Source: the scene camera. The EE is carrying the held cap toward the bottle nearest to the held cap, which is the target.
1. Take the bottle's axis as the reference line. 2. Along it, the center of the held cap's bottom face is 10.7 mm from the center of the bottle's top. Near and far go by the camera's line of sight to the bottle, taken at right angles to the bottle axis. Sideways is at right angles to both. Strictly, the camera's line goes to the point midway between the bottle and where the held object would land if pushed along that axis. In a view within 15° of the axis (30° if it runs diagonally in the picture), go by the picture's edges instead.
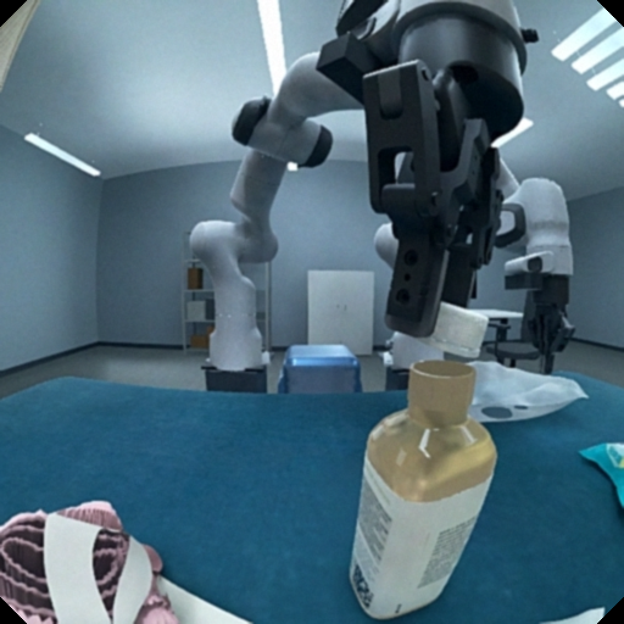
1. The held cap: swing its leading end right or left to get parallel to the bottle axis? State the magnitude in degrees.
Right, 15 deg
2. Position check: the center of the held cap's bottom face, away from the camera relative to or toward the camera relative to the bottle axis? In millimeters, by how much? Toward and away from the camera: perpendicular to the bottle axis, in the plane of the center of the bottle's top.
Unclear from this view: somewhere between 2 mm toward and 9 mm away. A closer look or another angle would help.
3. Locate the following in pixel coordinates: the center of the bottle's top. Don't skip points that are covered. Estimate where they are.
(443, 367)
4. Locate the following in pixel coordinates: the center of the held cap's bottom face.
(441, 343)
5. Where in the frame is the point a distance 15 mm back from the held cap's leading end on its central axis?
(451, 313)
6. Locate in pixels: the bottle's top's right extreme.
(476, 370)
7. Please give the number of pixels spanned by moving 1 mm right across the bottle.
2.1
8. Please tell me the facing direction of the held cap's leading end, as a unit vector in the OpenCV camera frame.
[-0.25, 0.95, 0.18]
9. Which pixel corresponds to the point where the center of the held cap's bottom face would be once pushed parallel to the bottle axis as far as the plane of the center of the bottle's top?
(440, 364)
